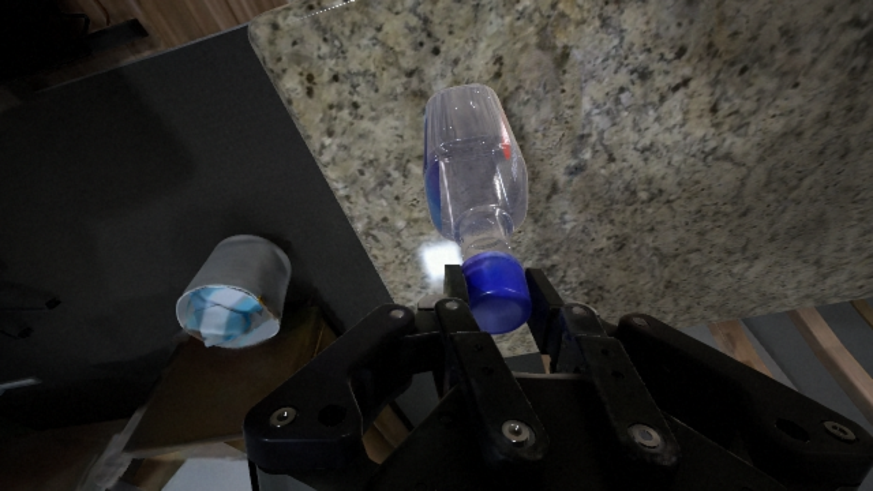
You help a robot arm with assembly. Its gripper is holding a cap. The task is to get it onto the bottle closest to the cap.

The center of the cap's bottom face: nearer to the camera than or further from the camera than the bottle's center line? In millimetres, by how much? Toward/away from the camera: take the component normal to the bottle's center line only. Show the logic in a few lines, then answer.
Leading end at (490, 275), bottle at (487, 254)
Gap along the axis ≈ 17.0 mm
Pushed straight on, it lands at (485, 251)
Its miss has a component of 3.5 px nearer to the camera
Scale that way ≈ 1.48 px/mm
Offset = 3.5 / 1.48 = 2.4 mm
Answer: Nearer, 2.4 mm

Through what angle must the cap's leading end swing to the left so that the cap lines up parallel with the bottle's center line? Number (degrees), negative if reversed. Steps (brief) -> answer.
Leading end at (490, 275)
20 mm back along its center line: (495, 309)
If it were straight, that would be at (496, 309)
The difference has a component of 0.3 px to the left
At about 2.4 px/mm, that's 0.3 / 2.4 = 0.1 mm
Its rear end leans asin(0.1 / 20) = 0° that way
Answer: 0

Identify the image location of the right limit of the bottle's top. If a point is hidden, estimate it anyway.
(512, 250)

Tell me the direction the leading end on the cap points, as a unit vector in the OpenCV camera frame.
[0.00, -0.64, 0.77]

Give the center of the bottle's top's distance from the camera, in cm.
18.5 cm

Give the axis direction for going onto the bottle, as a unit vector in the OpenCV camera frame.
[-0.01, -0.65, 0.76]

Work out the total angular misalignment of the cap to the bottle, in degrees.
1°
